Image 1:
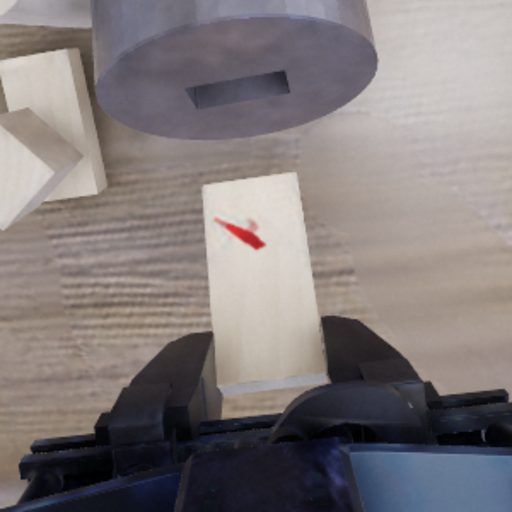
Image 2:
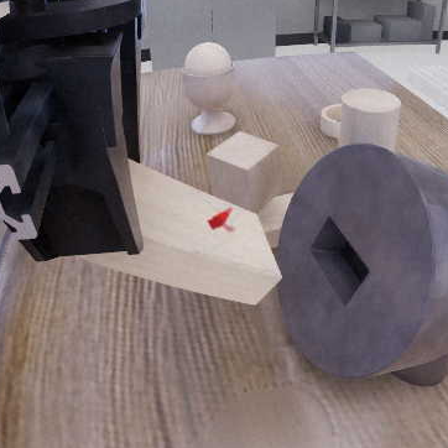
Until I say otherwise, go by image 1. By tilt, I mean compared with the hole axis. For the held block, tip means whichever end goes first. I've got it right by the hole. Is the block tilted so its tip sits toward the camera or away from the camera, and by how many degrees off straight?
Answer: Tip away from the camera, 12°

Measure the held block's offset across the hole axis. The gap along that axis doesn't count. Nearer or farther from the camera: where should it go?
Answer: nearer

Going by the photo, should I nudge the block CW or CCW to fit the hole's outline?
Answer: Nudge it 5° CCW.

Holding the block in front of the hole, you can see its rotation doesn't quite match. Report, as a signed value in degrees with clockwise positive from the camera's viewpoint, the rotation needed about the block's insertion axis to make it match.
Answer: -5 degrees
